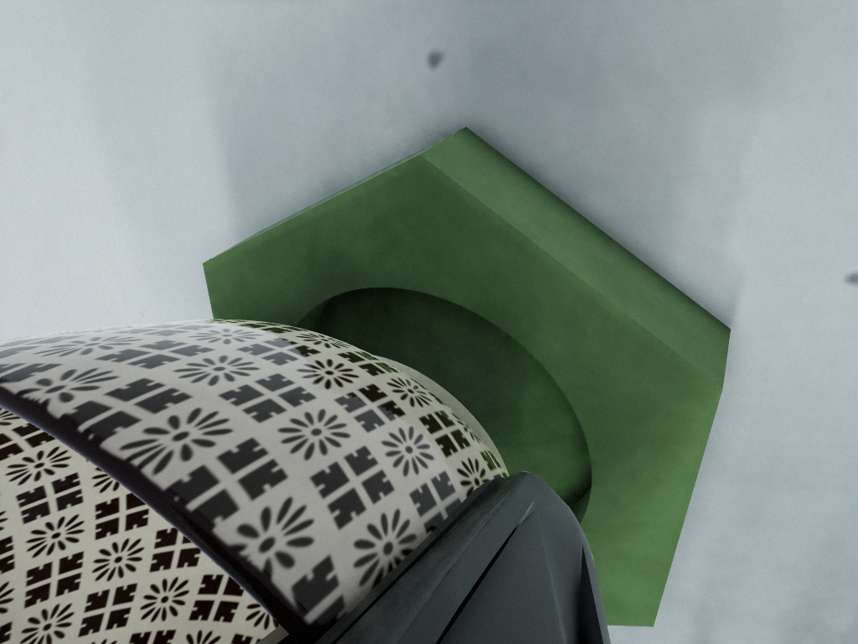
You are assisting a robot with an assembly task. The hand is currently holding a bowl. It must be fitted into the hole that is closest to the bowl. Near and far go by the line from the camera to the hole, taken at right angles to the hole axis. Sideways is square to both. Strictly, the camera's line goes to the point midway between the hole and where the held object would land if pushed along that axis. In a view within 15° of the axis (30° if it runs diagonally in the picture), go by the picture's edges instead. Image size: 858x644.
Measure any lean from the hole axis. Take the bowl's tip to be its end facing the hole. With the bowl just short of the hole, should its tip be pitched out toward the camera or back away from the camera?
Back away from the camera
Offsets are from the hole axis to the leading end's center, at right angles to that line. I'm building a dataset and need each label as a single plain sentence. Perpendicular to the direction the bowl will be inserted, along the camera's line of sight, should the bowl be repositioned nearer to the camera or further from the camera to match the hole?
It should be repositioned further from the camera.
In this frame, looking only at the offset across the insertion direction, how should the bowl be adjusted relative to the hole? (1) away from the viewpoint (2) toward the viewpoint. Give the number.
1
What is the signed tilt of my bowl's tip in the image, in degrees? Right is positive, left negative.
4.2°
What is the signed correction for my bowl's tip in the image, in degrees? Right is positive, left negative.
-4.2°
